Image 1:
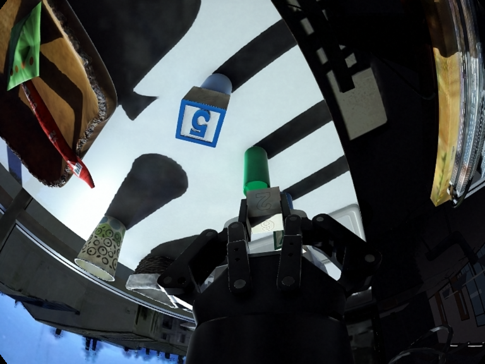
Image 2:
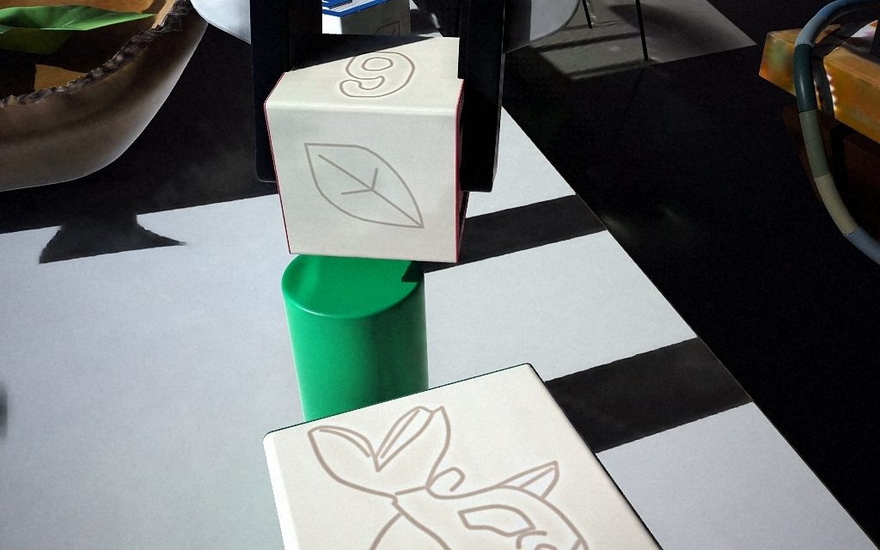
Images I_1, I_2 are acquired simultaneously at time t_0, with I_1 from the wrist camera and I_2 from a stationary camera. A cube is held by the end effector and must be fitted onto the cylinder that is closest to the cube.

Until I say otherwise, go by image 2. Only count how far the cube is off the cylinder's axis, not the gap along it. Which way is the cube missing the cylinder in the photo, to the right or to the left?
It's missing it to the right.
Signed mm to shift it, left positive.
7.6 mm
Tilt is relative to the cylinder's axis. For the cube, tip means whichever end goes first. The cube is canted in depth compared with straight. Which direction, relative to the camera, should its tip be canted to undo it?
Toward the camera
